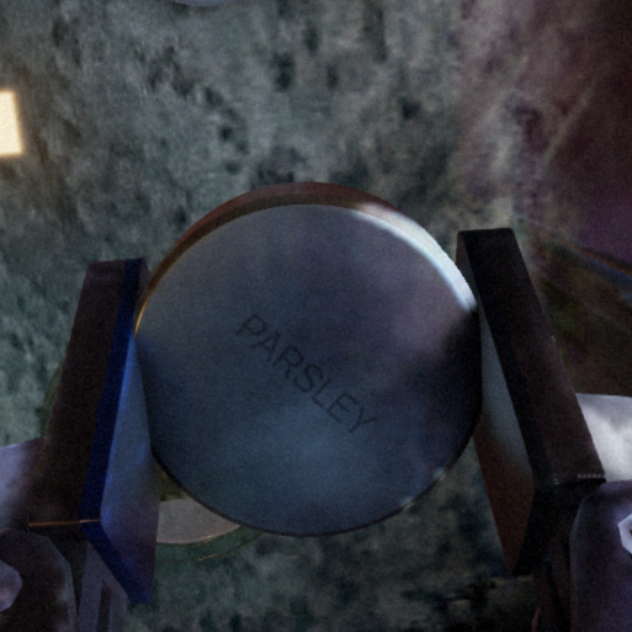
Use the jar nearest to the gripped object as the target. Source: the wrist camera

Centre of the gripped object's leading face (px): [306, 342]
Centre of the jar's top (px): [169, 455]
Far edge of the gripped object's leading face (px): [269, 485]
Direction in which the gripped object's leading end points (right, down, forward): [-0.01, -0.21, 0.98]
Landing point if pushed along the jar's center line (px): [306, 329]
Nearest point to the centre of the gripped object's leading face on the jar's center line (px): [161, 474]
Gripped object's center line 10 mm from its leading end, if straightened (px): [306, 365]
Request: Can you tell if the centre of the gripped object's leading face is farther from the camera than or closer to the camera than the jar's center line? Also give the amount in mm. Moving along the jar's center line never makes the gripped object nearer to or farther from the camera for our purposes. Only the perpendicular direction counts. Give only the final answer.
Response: Closer, 24.0 mm
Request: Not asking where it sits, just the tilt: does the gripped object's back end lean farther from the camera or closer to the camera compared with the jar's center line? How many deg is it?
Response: Farther, 1 degree
